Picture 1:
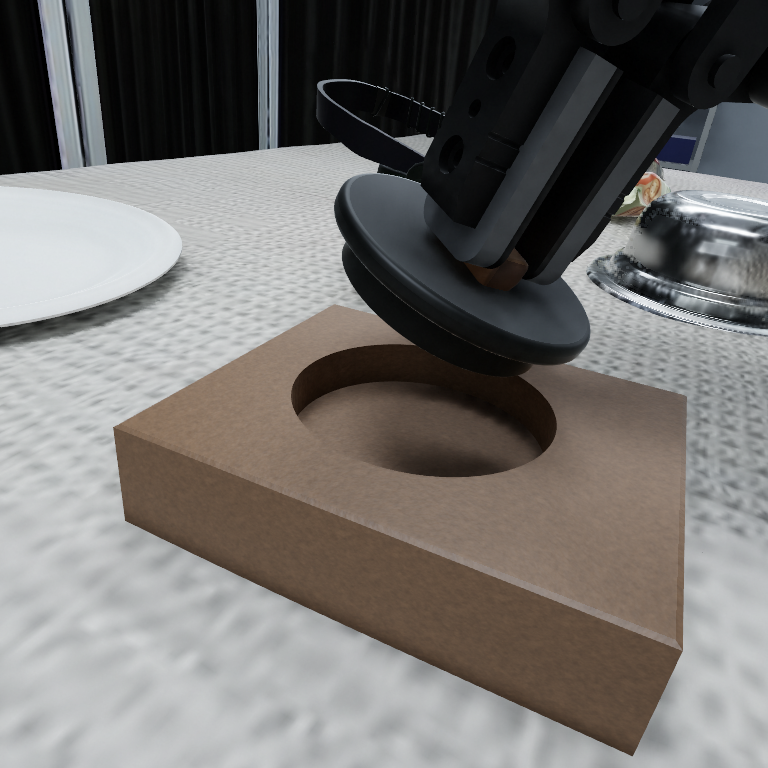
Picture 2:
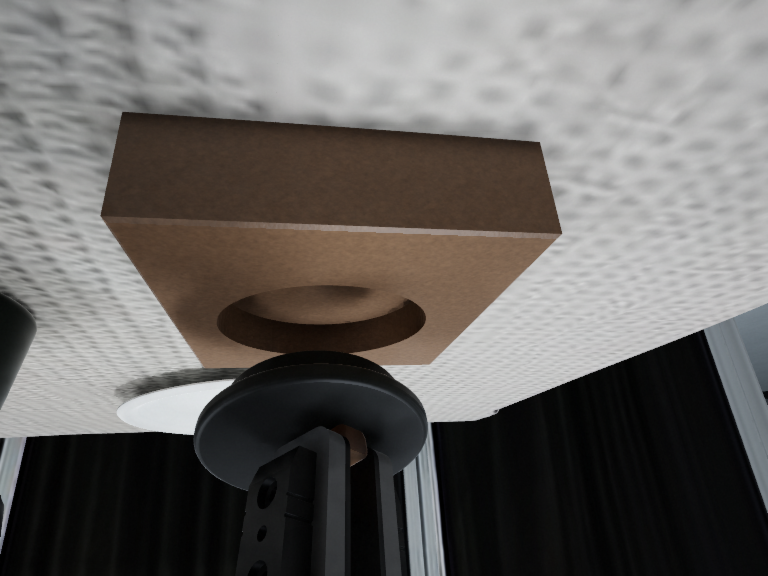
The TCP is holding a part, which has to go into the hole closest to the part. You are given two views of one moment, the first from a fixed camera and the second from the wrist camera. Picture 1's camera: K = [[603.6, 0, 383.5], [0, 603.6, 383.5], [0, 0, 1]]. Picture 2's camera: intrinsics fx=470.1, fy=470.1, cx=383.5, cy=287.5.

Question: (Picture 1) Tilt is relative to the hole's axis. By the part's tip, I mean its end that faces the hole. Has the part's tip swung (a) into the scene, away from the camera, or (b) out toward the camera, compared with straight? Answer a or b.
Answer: a
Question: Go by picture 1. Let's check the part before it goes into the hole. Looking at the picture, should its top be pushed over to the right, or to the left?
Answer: Left
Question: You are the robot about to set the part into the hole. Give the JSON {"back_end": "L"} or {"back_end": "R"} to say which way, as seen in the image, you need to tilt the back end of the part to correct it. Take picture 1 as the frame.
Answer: {"back_end": "L"}
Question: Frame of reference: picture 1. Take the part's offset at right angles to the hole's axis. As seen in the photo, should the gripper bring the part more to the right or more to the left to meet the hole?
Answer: It should bring it more to the left.
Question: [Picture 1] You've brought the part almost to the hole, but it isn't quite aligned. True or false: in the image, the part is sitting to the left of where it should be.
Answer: False
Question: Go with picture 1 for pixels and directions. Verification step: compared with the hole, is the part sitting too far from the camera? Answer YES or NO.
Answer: YES
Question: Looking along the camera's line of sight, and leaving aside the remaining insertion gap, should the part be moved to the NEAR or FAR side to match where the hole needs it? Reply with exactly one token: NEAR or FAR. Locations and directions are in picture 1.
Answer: NEAR
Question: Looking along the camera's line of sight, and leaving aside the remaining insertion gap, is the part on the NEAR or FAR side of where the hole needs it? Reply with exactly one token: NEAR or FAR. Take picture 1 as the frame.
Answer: FAR
